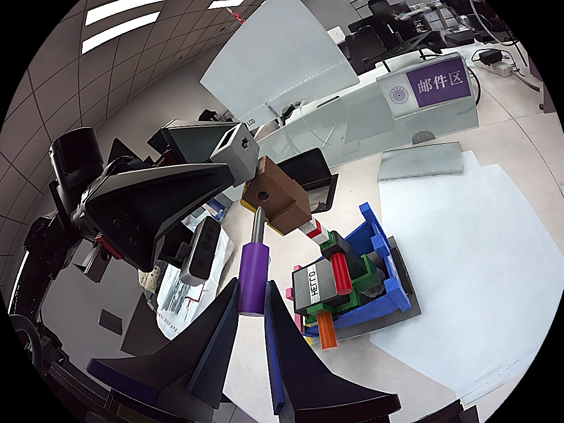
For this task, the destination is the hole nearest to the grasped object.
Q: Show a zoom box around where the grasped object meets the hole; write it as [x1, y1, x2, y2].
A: [210, 160, 310, 260]
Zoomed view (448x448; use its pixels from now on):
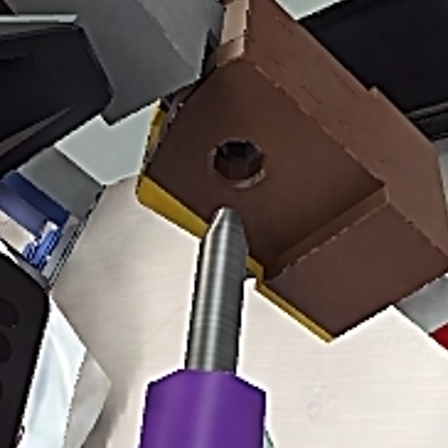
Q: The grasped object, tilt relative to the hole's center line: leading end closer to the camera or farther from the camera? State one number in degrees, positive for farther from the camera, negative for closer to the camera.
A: -10
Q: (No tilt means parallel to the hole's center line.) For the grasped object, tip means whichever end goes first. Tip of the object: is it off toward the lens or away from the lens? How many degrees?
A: Toward the lens, 10°
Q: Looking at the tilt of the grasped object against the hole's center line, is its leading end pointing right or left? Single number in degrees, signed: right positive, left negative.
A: 1
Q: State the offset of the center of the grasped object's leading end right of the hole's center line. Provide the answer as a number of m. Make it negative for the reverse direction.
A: -0.001
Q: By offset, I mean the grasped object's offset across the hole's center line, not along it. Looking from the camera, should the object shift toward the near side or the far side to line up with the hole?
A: Near side
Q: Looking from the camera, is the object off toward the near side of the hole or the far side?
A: Far side
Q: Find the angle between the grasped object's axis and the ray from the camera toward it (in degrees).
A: 52°
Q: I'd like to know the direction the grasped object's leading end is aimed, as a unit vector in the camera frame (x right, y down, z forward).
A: [0.02, -0.79, 0.61]
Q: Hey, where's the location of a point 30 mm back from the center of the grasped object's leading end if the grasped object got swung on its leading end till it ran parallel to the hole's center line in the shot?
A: [213, 374]
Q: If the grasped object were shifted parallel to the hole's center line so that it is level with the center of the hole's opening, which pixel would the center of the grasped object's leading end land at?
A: [229, 186]
